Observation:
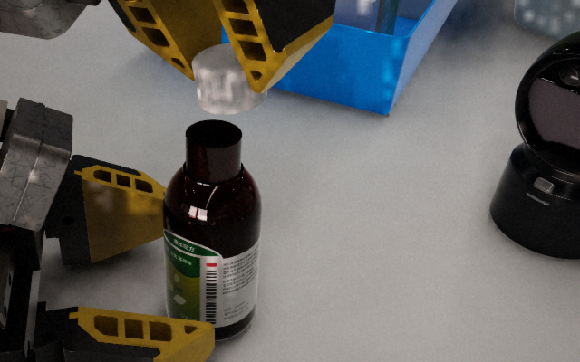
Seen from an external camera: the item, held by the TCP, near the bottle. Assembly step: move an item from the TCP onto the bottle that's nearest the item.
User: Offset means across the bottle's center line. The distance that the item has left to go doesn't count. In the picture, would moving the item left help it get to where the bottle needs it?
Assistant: Yes

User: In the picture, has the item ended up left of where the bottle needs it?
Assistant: No

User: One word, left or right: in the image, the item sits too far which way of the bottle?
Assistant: right

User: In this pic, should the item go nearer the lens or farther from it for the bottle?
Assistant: Farther

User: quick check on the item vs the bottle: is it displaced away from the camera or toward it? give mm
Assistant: toward the camera, 3 mm

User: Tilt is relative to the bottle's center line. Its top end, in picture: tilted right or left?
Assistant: left
